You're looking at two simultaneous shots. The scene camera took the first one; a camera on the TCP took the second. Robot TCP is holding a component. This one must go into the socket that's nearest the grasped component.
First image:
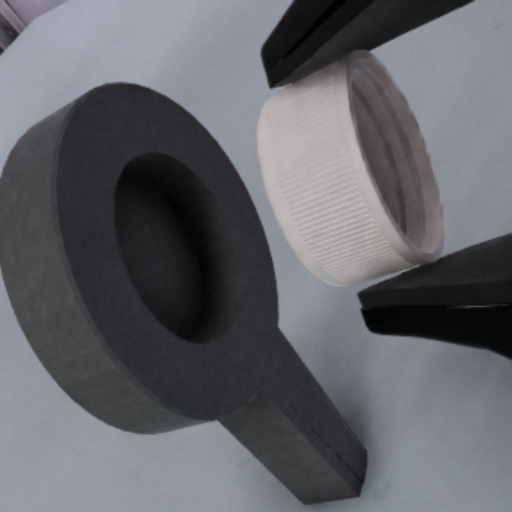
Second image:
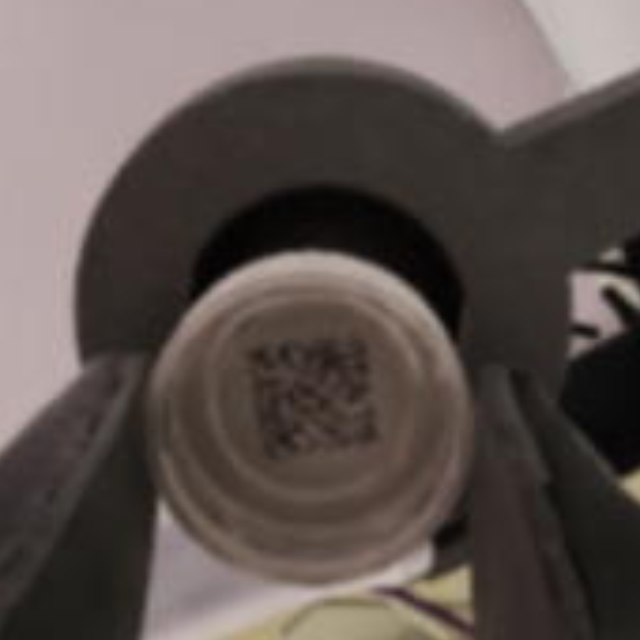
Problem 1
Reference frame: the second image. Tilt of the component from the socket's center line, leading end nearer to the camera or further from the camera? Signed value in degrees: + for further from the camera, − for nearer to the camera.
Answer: +3
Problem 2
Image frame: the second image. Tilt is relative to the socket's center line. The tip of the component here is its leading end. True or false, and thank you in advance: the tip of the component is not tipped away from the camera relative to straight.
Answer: False
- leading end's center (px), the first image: (306, 193)
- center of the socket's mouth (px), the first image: (182, 246)
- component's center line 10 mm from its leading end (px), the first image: (371, 166)
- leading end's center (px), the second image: (313, 394)
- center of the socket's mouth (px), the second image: (324, 327)
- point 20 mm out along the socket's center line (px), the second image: (318, 382)
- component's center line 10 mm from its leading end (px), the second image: (310, 422)
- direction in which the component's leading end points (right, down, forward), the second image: [-0.03, -0.32, 0.95]
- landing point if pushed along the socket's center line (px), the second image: (321, 328)
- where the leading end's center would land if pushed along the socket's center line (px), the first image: (180, 245)
